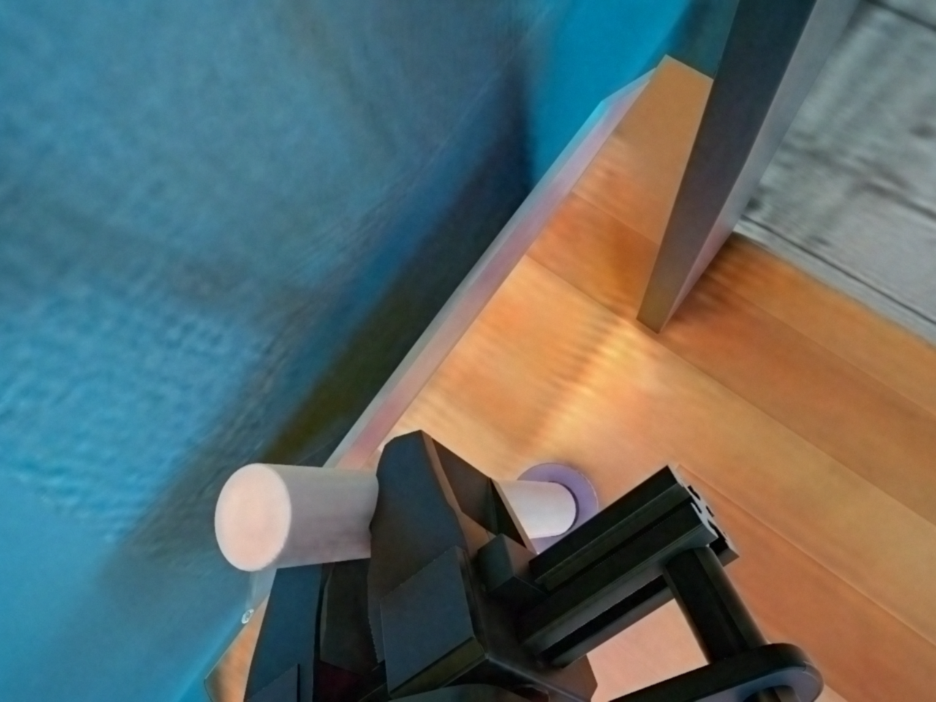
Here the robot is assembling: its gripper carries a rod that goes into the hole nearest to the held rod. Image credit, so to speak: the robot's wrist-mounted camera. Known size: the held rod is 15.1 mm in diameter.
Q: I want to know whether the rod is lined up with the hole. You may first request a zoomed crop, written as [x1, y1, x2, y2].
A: [490, 460, 600, 570]
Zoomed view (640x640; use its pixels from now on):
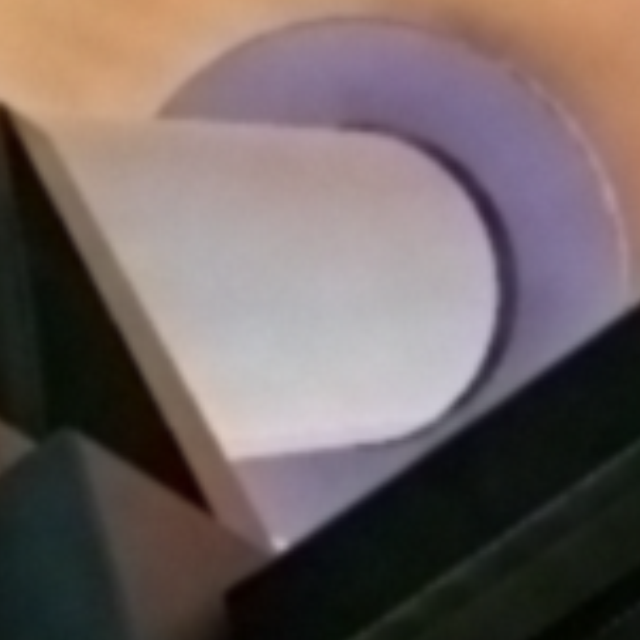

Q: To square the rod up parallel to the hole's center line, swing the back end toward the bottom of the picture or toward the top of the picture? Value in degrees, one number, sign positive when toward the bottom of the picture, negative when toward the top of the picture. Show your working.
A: Leading end at (356,285)
20 mm back along its center line: (195,289)
If it were straight, that would be at (326,302)
The difference has a component of 10.9 px toward the top of the picture
At about 22.61 px/mm, that's 10.9 / 22.61 = 0.5 mm
Its back end leans asin(0.5 / 20) = 1° that way, so its leading end points toward the bottom of the picture
=> +1

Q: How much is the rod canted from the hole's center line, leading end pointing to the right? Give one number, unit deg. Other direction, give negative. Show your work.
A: Leading end at (356,285)
20 mm back along its center line: (195,289)
If it were straight, that would be at (326,302)
The difference has a component of 133.0 px to the left
At about 21.87 px/mm, that's 133.0 / 21.87 = 6.1 mm
Its back end leans asin(6.1 / 20) = 18° that way, so its leading end points to the right
=> +18
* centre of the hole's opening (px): (358,283)
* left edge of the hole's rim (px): (200,282)
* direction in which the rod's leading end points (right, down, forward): [0.48, 0.19, 0.86]
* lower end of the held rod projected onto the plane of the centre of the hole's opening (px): (363,281)
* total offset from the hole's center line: 0.3 mm
